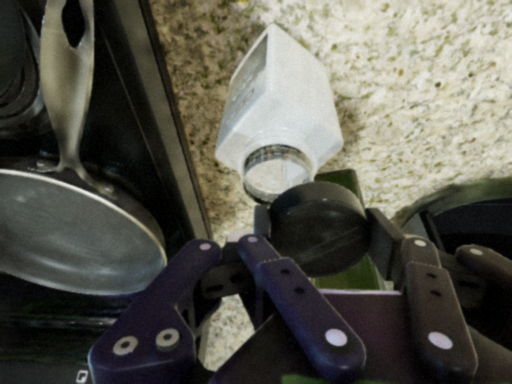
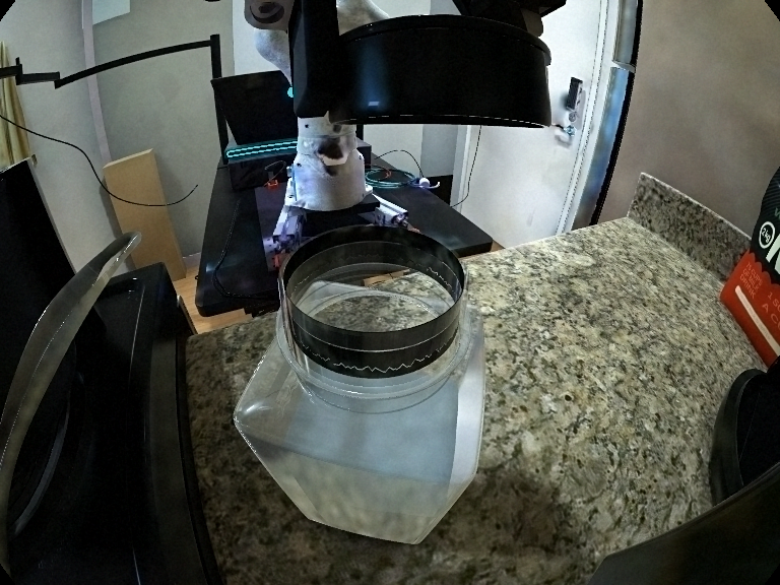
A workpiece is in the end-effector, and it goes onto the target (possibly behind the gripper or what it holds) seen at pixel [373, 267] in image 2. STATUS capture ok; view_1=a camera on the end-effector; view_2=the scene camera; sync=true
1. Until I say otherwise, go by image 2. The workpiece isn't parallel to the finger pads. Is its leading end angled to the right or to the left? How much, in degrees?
0°
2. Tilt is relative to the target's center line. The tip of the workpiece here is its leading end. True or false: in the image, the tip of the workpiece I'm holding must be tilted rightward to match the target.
False
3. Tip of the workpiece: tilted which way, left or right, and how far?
4° to the right
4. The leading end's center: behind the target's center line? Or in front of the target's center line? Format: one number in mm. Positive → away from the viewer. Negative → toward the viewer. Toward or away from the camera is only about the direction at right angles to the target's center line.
+17
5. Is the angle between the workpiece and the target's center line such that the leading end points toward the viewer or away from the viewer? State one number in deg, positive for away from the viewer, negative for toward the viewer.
-11
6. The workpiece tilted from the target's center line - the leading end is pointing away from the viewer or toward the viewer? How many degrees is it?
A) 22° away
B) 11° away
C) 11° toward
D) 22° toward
C
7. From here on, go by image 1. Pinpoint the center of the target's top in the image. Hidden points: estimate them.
[277, 185]
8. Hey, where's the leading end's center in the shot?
[313, 220]
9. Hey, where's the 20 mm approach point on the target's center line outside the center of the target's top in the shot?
[277, 208]
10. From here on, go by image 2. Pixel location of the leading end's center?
[440, 121]
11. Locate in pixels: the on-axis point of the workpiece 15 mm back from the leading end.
[439, 64]
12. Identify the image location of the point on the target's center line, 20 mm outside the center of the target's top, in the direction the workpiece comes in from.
[374, 192]
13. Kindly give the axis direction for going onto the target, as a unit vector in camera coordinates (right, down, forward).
[-0.03, 0.78, 0.62]
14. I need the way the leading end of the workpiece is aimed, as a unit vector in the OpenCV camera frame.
[0.03, 0.89, 0.46]
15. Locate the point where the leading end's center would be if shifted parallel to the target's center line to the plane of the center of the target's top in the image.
[428, 238]
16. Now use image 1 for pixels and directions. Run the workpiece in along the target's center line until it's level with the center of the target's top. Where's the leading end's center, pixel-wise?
[309, 178]
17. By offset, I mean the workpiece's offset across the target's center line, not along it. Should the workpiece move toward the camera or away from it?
away
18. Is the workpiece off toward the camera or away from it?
toward
